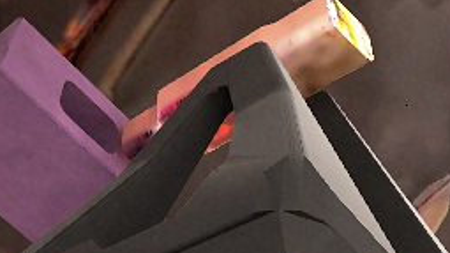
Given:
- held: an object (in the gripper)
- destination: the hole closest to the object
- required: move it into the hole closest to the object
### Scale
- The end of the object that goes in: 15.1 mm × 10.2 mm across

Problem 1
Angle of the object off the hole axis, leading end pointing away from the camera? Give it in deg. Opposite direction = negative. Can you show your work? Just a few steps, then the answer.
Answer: If it were straight, the object would be seen about 66° from end-on
It's seen about 55° from end-on
Its back end leans 66 - 55 = 11° nearer to the camera, so its leading end points further from the camera
=> 11

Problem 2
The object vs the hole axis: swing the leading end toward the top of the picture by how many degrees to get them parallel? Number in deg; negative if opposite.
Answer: -4

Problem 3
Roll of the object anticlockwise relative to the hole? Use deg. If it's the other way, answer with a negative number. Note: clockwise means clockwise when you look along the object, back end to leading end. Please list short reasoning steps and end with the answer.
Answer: Across its leading end, its midline runs from [122, 135] to [155, 158]
Matched to the hole, that would run from [123, 132] to [154, 162]
So it's rolled about 10° anticlockwise
=> 10

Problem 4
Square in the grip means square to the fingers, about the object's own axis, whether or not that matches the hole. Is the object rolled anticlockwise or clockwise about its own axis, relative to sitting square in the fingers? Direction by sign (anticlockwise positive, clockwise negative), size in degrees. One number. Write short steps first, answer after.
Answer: Across its leading end, its midline runs from [122, 135] to [155, 158]
Square in the fingers, that would run from [123, 132] to [154, 162]
So it's rolled about 11° anticlockwise
=> 11

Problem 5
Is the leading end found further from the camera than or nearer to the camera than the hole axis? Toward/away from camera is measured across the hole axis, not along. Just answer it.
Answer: Further

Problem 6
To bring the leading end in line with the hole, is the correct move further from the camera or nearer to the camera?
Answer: Nearer
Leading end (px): [139, 147]
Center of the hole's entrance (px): [90, 117]
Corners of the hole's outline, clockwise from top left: [66, 75], [119, 126], [114, 159], [57, 106]
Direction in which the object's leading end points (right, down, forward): [-0.74, 0.50, 0.45]
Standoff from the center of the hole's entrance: 2.7 mm
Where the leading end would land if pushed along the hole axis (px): [130, 153]
